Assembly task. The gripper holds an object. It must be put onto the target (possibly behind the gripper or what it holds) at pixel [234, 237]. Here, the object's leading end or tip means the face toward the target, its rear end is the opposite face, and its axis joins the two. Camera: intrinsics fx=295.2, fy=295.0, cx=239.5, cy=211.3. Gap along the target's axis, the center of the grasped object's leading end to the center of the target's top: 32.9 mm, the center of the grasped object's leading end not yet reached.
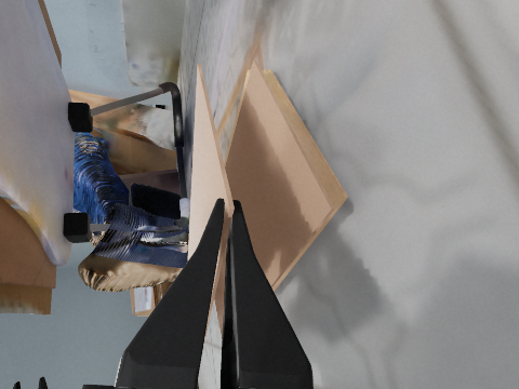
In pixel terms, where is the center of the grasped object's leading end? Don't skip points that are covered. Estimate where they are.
(199, 248)
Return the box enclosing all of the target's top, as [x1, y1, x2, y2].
[204, 62, 308, 342]
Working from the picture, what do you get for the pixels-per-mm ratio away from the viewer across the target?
0.3
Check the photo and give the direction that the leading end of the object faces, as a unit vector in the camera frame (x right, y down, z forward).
[0.97, -0.04, 0.24]
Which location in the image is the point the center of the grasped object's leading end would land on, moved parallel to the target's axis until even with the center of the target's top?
(234, 245)
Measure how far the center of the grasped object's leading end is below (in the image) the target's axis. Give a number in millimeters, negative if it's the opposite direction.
6.9
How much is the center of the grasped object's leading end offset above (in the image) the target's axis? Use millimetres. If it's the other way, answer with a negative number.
-6.9
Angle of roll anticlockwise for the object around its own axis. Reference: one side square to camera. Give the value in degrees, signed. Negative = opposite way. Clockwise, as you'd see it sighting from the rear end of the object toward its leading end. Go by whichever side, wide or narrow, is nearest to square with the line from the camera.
32
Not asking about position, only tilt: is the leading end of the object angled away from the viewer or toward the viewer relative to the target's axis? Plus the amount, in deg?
toward, 4°
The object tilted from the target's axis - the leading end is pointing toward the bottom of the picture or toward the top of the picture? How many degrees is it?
down, 1°
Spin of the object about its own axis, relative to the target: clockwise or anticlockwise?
anticlockwise
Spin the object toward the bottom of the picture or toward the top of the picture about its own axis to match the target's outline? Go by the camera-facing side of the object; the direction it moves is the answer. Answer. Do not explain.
down
